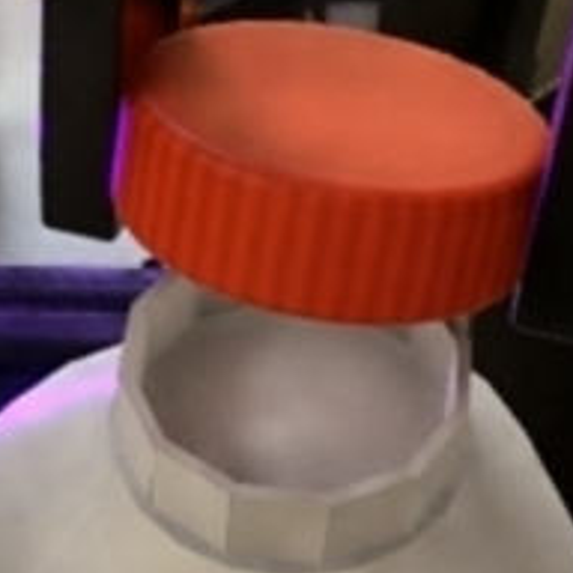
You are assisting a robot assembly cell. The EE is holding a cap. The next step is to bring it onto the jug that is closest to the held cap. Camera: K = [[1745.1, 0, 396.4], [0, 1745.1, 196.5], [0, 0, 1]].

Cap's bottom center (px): (322, 224)
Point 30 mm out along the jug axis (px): (323, 127)
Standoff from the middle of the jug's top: 11.5 mm
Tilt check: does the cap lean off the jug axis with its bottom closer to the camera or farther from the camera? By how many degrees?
19 degrees closer
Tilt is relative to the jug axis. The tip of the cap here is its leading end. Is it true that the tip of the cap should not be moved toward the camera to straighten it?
Yes
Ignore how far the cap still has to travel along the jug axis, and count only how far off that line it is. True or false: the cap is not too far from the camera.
False
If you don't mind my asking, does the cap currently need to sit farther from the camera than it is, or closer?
closer
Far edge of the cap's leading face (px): (328, 139)
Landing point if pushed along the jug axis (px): (312, 304)
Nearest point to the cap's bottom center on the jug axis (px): (306, 276)
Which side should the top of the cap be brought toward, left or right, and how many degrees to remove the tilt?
Left, 3°
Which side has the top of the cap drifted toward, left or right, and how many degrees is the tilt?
Right, 3°
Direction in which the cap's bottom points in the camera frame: [-0.18, 0.89, 0.42]
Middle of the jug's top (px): (297, 356)
